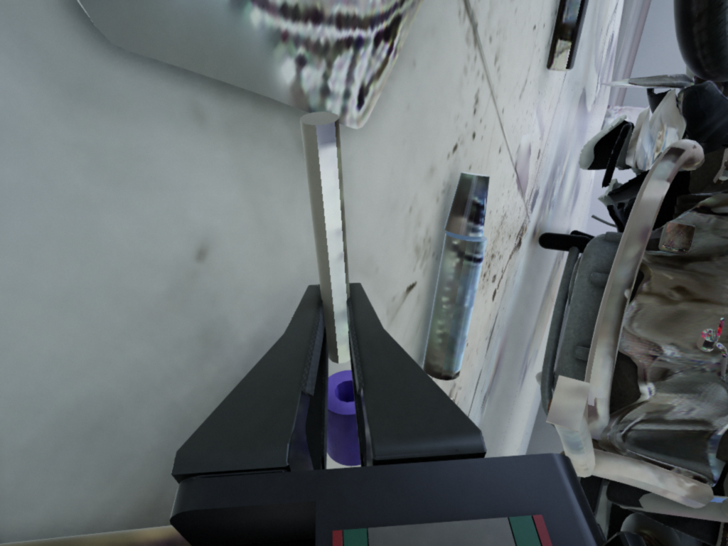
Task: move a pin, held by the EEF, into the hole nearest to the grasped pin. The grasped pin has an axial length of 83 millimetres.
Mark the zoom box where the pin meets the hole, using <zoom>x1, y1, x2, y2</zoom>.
<zoom>260, 250, 430, 420</zoom>
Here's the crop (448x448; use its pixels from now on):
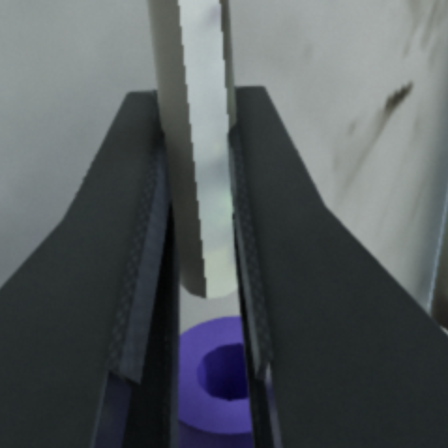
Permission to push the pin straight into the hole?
Not yet. Tilt the pin's rear end 8 degrees away from the viewer, pivoting on its leading end. Move the pin 2.0 mm to the right and 2.5 mm toward the viewer. Then slide it straight in.
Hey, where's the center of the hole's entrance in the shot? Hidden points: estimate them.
[234, 371]
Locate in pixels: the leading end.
[212, 271]
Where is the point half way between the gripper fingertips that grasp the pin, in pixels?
[199, 122]
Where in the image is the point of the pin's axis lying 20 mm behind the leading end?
[202, 165]
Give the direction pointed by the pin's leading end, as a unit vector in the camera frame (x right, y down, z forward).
[0.03, 0.78, 0.63]
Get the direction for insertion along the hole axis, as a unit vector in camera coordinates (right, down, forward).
[0.04, 0.86, 0.51]
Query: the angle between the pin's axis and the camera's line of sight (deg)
41 degrees
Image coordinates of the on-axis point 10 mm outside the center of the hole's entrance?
[230, 318]
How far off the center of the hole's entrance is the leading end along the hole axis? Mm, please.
16.4 mm
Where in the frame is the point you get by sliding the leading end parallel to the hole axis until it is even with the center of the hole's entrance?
[219, 359]
